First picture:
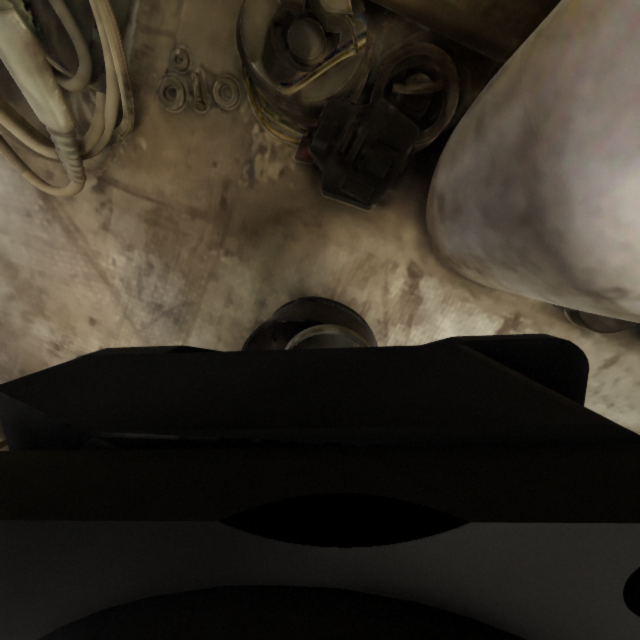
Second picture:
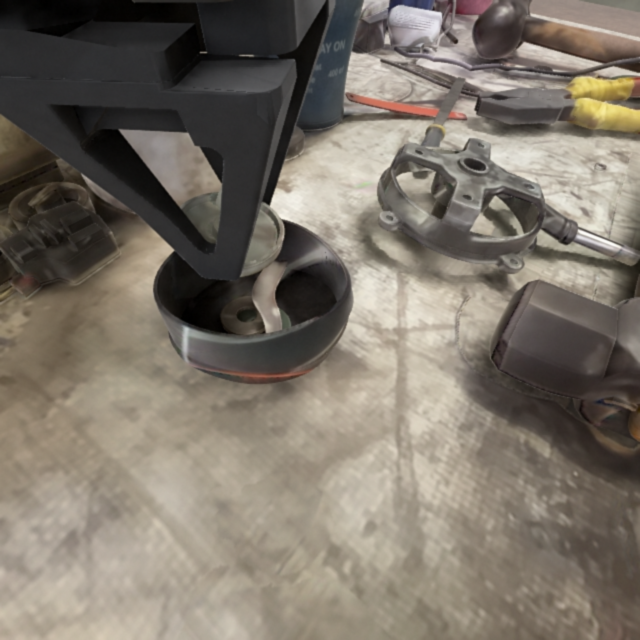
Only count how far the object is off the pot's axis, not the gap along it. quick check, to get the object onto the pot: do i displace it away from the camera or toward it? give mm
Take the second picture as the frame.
toward the camera, 16.4 mm

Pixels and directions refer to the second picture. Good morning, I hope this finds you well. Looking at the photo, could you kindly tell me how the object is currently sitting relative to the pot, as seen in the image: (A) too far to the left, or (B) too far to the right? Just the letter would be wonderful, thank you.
A

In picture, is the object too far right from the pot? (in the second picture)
No

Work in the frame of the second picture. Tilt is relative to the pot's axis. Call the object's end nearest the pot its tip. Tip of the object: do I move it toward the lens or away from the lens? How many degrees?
Toward the lens, 5°

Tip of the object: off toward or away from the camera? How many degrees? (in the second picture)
Away, 5°

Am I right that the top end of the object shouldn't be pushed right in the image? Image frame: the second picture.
Yes

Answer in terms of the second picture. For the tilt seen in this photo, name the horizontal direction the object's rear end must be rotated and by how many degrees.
Left, 8°

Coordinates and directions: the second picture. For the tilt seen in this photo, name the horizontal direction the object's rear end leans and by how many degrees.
Right, 8°
